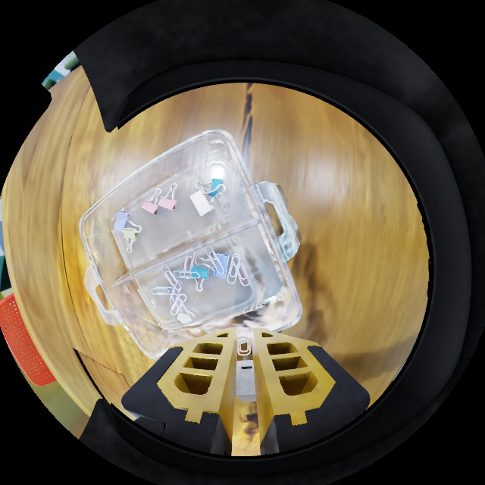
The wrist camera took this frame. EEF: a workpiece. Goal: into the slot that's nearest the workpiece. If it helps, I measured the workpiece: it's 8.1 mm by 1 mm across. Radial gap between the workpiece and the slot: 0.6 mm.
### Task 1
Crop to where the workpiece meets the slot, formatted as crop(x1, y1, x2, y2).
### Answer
crop(190, 290, 290, 390)
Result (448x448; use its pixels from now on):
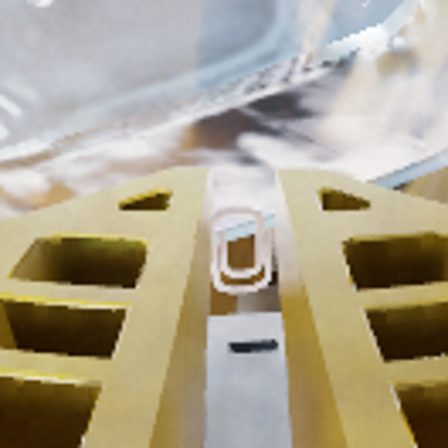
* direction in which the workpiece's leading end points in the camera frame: [0.02, 0.83, 0.55]
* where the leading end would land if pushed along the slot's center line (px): [267, 358]
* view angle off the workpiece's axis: 20°
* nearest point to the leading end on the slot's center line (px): [223, 276]
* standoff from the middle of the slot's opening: 32.7 mm
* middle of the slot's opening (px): [252, 346]
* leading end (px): [242, 290]

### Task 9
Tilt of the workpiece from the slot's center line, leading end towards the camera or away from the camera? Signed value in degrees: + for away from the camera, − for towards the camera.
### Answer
+6

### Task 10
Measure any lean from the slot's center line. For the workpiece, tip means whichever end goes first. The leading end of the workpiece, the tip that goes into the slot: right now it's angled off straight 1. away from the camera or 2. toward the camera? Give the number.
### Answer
1

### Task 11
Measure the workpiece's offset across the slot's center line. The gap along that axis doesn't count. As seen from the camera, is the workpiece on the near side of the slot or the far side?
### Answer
near

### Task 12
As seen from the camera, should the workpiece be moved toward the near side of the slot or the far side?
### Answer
far
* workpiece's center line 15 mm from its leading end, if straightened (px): [227, 246]
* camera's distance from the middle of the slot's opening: 15.2 cm
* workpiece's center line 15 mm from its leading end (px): [241, 252]

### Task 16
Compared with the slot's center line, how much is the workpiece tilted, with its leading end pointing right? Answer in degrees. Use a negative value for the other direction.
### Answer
-6
